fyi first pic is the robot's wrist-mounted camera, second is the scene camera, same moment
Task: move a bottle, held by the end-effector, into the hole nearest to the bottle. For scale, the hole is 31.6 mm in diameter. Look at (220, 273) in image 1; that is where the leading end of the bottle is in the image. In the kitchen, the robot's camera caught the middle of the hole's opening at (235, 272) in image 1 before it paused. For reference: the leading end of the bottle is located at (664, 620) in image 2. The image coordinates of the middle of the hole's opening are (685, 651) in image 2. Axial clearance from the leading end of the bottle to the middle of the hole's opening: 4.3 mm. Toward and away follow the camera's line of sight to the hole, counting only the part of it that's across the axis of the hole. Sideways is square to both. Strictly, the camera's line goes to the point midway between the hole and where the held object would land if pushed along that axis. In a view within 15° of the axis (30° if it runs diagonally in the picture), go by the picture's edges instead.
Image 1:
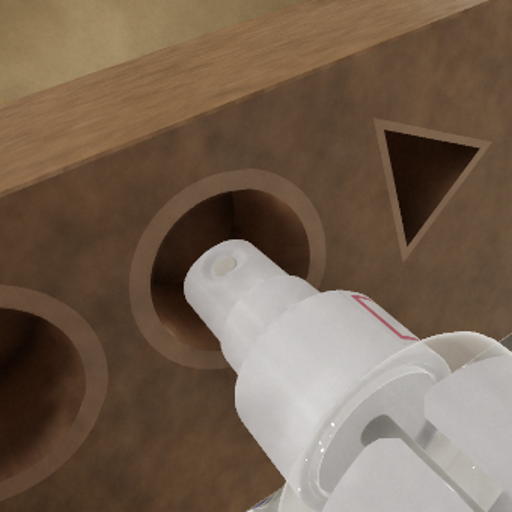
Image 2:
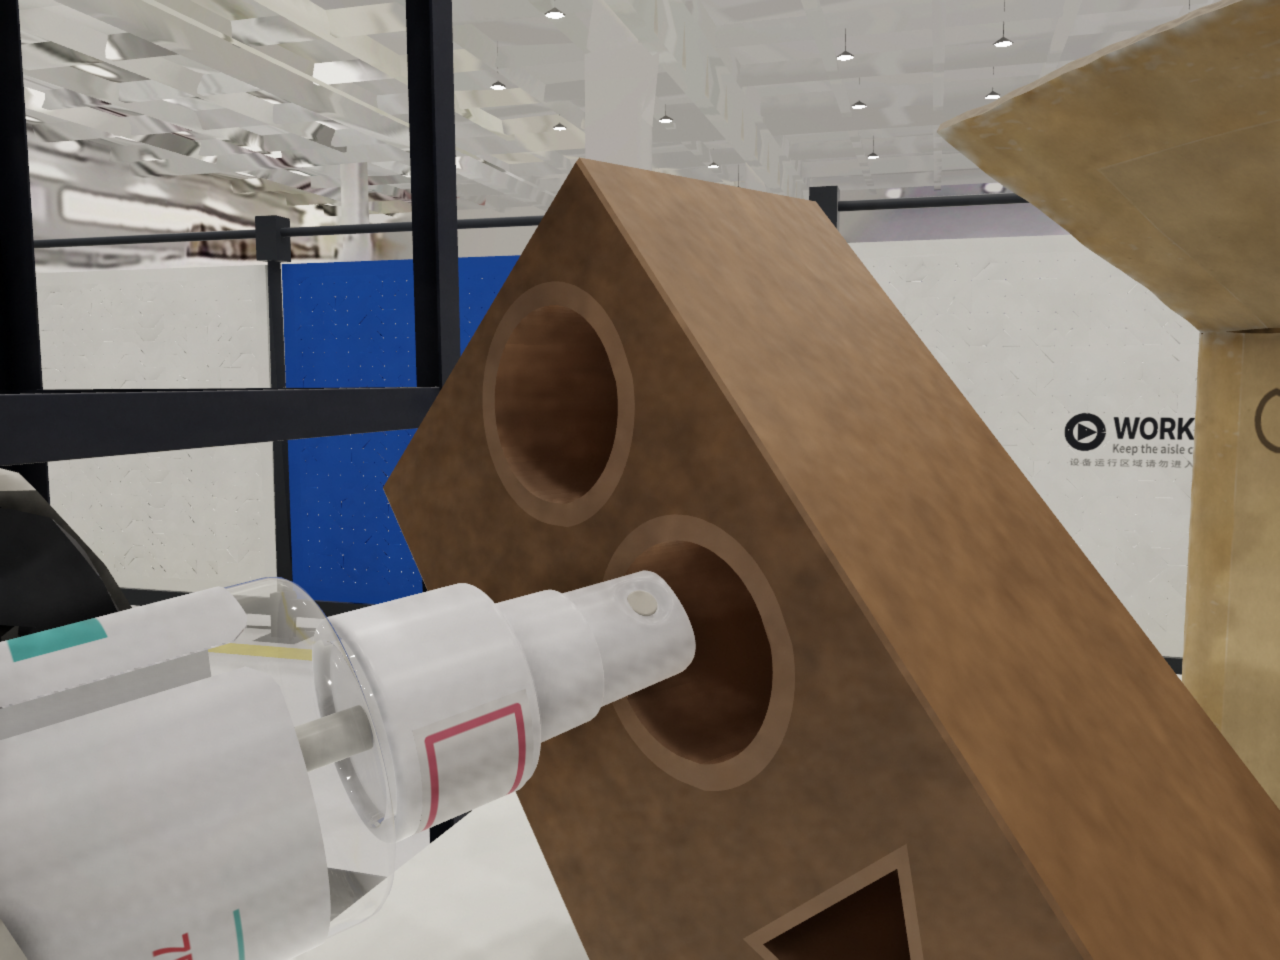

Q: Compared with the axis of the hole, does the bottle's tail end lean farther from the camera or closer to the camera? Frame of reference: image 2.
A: Farther
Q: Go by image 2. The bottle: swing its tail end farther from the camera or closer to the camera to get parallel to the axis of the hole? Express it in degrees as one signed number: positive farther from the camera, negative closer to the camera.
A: -10
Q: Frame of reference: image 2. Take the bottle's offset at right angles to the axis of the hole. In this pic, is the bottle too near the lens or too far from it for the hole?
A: Too near
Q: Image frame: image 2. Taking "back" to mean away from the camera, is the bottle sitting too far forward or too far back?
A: too far forward
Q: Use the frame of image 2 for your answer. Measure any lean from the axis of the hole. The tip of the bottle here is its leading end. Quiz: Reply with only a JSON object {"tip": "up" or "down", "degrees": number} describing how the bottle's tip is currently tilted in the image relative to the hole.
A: {"tip": "up", "degrees": 6}
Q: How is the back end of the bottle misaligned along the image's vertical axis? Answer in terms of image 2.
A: Tilted down
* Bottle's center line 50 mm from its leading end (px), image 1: (407, 463)
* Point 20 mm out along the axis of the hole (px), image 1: (288, 314)
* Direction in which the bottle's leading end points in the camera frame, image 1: [-0.61, -0.46, 0.64]
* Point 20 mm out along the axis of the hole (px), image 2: (576, 679)
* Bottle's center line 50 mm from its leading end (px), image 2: (306, 747)
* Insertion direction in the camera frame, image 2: [0.73, -0.07, 0.68]
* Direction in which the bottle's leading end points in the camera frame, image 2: [0.81, -0.21, 0.55]
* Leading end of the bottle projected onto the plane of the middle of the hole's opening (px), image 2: (686, 615)
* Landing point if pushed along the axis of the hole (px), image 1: (210, 265)
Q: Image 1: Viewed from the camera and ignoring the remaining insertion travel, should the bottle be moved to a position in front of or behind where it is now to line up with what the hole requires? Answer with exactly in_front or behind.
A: behind
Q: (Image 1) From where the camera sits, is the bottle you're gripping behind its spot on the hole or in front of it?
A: In front
